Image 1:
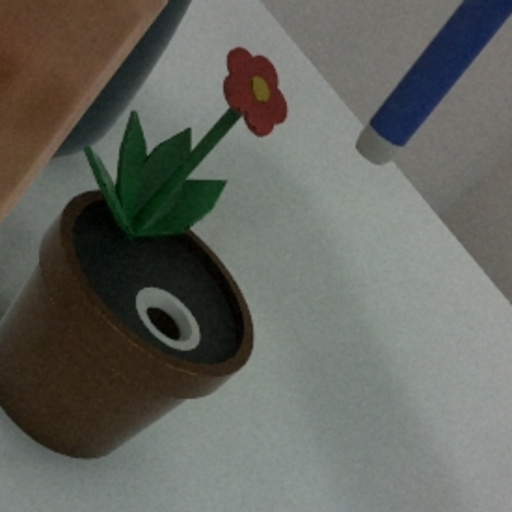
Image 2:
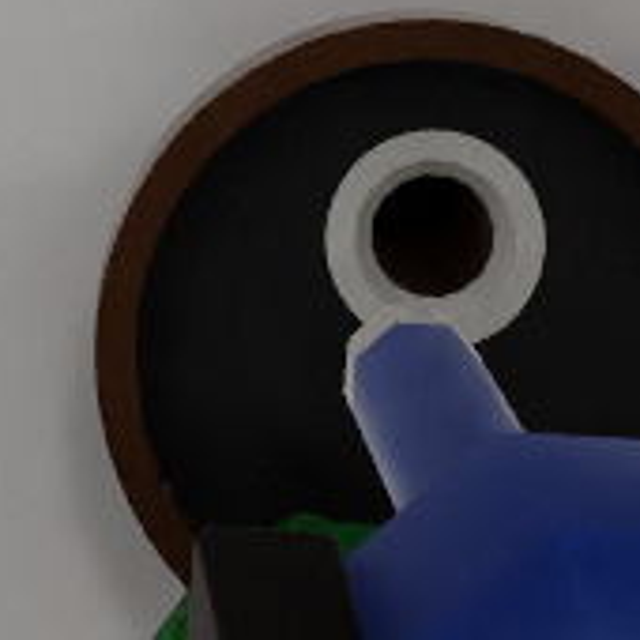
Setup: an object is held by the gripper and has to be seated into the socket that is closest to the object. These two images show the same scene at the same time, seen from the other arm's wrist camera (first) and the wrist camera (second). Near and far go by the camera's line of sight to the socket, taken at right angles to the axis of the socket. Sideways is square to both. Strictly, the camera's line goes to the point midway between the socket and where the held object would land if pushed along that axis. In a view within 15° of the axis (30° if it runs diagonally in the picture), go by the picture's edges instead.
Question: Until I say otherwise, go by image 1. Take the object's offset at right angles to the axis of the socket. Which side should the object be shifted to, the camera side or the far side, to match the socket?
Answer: The camera side, 7.4 mm.
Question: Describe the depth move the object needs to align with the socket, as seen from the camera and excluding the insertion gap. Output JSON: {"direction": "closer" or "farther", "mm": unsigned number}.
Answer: {"direction": "closer", "mm": 7.4}
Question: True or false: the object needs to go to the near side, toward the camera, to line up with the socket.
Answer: True
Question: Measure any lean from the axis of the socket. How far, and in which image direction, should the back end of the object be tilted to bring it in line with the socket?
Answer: 7° to the right
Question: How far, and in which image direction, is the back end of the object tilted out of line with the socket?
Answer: 7° to the left
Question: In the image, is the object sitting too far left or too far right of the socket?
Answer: Right
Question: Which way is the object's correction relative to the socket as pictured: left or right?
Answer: Left
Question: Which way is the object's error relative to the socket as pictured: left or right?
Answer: Right
